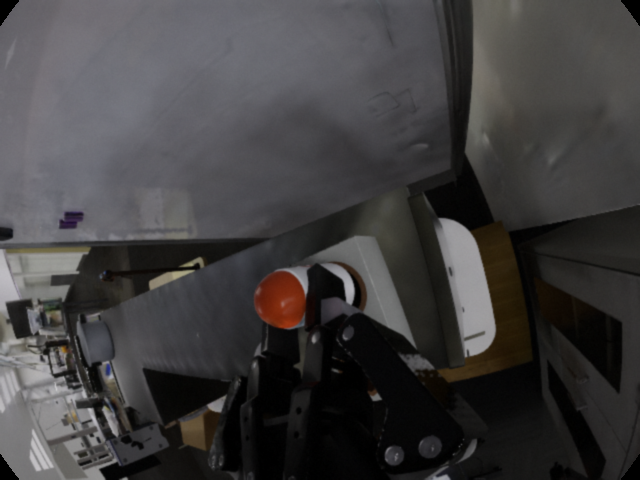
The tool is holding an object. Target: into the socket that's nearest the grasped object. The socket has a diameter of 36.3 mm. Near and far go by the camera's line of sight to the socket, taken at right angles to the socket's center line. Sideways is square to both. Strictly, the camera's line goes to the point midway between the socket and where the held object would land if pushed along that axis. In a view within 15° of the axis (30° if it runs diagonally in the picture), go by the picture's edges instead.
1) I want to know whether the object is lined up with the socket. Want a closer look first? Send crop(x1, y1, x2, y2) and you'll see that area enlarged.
crop(230, 180, 400, 350)
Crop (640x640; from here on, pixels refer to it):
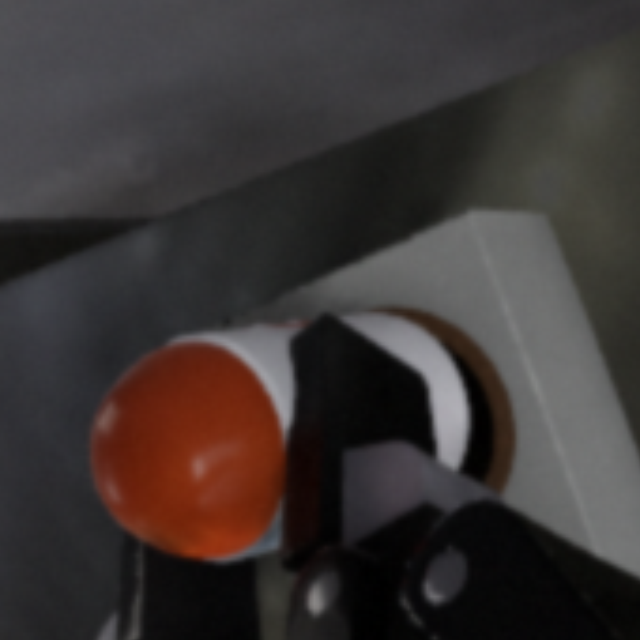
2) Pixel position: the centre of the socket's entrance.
[396, 431]
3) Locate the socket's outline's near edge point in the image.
[486, 395]
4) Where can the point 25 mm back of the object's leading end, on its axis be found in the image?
[295, 431]
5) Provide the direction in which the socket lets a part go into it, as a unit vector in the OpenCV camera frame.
[0.47, 0.00, 0.88]
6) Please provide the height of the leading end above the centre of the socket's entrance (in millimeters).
3.3
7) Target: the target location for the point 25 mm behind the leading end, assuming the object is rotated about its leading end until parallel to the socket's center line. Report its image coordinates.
[311, 440]
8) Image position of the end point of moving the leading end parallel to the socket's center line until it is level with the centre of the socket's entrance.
[391, 411]
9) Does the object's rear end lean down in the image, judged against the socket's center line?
No
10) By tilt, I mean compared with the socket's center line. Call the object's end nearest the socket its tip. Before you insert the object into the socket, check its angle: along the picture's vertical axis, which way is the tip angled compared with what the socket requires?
Down
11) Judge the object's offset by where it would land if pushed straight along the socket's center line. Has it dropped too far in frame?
No
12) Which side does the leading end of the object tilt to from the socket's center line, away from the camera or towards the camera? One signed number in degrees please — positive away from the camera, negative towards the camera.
-5.1
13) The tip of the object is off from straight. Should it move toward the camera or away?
away
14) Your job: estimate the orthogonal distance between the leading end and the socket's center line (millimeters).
3.6
